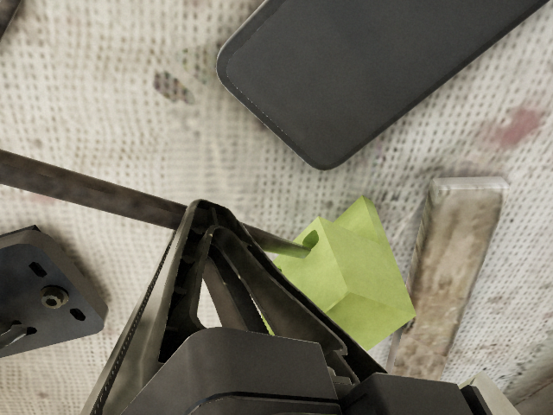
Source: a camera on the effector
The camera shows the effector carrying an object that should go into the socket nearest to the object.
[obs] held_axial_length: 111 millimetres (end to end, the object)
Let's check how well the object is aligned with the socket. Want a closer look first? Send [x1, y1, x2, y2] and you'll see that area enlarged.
[240, 210, 340, 310]
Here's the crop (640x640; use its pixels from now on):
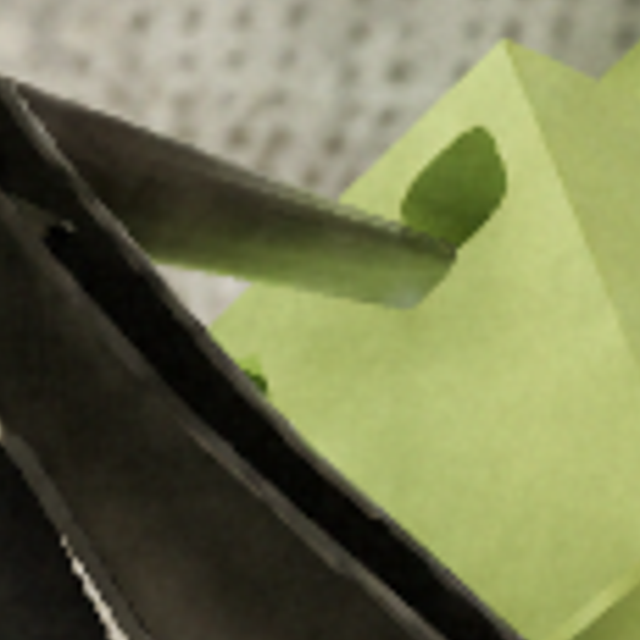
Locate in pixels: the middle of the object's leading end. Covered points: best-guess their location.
(429, 277)
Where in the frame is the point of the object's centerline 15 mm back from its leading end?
(225, 220)
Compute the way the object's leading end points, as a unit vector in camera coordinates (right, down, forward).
[0.79, 0.27, 0.55]
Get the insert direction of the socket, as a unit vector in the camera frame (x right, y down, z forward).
[0.76, 0.34, 0.56]
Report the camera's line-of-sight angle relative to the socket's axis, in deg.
50
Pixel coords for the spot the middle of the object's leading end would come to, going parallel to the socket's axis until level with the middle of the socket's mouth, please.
(459, 289)
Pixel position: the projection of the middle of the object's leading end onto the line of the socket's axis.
(423, 184)
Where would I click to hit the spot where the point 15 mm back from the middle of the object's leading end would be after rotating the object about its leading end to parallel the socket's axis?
(234, 201)
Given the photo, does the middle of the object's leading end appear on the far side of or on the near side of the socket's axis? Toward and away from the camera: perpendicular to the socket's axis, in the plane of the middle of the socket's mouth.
Near side
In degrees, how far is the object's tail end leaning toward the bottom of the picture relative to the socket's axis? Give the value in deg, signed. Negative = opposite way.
+4
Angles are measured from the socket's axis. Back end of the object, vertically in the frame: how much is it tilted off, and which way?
4°, down
